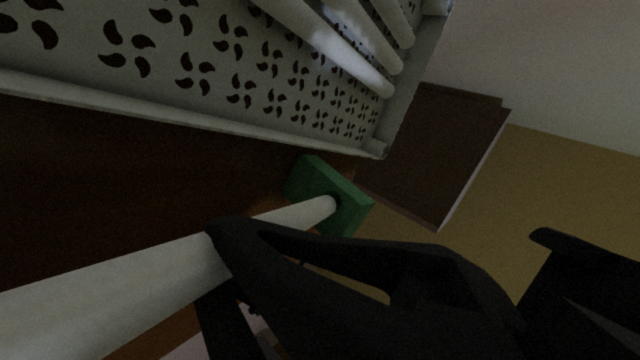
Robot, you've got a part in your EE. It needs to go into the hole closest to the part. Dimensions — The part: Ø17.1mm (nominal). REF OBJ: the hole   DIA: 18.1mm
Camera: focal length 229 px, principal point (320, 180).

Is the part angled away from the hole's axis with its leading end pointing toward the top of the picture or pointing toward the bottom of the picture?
Up

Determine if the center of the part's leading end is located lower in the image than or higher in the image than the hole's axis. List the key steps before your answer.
Leading end at (326, 205), hole at (331, 201)
Gap along the axis ≈ 5.3 mm
Pushed straight in, it lands at (329, 204)
Its miss has a component of 3.1 px toward the bottom of the picture
Scale that way ≈ 1.19 px/mm
Offset = 3.1 / 1.19 = 2.6 mm
Answer: Lower

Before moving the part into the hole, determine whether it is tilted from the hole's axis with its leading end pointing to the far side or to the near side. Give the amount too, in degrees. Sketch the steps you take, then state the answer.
If it were straight, the part would be seen about 35° from end-on
It's seen about 19° from end-on
Its tail end leans 35 - 19 = 16° to the near side, so its leading end points to the far side
Answer: 16° to the far side

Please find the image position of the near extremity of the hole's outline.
(340, 199)

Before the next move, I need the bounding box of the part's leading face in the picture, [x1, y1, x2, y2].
[316, 194, 336, 215]

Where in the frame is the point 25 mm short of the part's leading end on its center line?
(316, 209)

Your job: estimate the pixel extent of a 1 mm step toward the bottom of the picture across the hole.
1.2

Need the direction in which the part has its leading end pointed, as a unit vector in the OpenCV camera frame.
[0.32, -0.03, 0.95]
